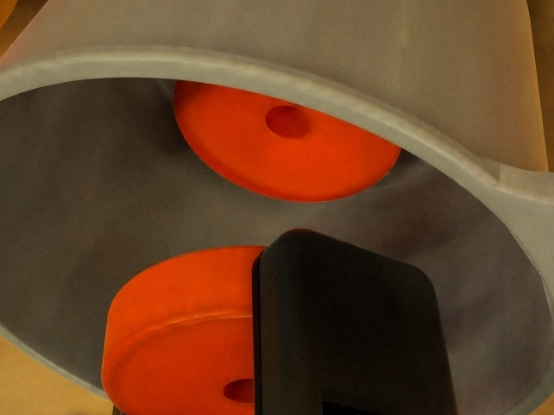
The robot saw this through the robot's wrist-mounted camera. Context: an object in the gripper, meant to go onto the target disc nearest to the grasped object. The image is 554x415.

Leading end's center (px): (248, 321)
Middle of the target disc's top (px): (284, 128)
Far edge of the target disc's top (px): (265, 199)
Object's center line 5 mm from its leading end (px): (248, 354)
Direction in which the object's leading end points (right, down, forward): [0.00, -0.79, 0.62]
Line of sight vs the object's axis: 60°
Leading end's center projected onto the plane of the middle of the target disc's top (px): (296, 141)
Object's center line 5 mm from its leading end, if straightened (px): (239, 354)
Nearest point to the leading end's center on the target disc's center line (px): (232, 308)

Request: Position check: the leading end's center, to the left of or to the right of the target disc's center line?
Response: Right

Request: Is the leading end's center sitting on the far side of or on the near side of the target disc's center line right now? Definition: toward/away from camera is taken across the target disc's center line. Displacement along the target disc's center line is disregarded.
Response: Far side

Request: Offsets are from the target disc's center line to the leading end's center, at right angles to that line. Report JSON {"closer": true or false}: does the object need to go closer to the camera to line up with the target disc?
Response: {"closer": true}

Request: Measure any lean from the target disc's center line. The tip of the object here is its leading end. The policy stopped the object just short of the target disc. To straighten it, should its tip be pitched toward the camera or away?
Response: Its tip should be pitched toward the camera.

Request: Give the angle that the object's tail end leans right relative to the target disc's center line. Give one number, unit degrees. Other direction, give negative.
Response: 14

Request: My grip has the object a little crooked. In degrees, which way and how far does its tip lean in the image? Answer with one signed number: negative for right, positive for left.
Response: 14°
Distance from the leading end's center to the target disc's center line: 3.3 mm
